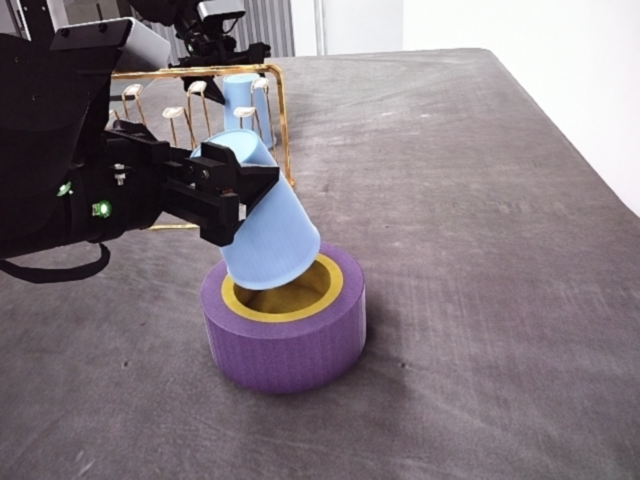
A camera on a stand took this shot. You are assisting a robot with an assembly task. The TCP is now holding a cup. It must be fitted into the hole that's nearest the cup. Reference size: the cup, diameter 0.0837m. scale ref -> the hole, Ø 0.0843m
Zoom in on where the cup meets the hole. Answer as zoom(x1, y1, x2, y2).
zoom(190, 180, 370, 360)
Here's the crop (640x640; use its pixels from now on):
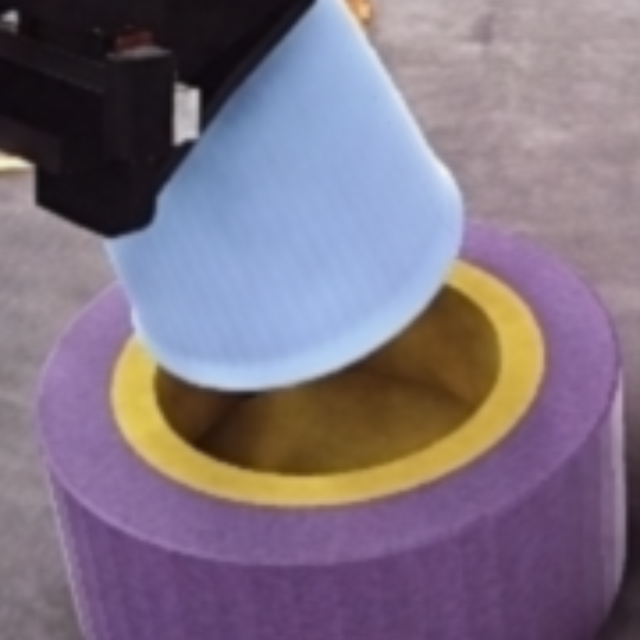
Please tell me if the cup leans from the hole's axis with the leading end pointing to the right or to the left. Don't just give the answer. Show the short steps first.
Leading end at x=296, y=257
30 mm back along its center line: x=252, y=167
If it were straight, that would be at x=283, y=149
The difference has a component of 32.5 px to the left
At about 4.37 px/mm, that's 32.5 / 4.37 = 7.4 mm
Its top leans asin(7.4 / 30) = 14° that way, so its leading end points to the right
=> right
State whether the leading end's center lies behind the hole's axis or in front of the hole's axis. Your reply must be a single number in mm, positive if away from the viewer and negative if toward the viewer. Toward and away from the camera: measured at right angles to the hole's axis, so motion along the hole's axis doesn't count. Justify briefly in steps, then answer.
Leading end at x=296, y=257, hole at x=328, y=362
Gap along the axis ≈ 25.1 mm
Pushed straight in, it lands at x=307, y=341
Its miss has a component of 23.1 px away from the viewer
Scale that way ≈ 2.42 px/mm
Offset = 23.1 / 2.42 = 9.5 mm
=> +9.5
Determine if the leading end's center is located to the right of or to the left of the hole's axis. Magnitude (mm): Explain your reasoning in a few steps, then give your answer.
Leading end at x=296, y=257, hole at x=328, y=362
Gap along the axis ≈ 25.1 mm
Pushed straight in, it lands at x=307, y=341
Its miss has a component of 17.7 px to the left
Scale that way ≈ 4.11 px/mm
Offset = 17.7 / 4.11 = 4.3 mm
=> 4.3 mm left
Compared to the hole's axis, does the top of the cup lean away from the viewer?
no
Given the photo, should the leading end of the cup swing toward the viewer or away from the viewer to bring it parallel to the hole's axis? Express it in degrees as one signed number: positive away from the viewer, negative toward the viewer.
-9
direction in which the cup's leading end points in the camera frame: [0.28, 0.70, 0.66]
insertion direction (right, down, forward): [0.06, 0.84, 0.54]
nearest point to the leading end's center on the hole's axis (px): x=317, y=277
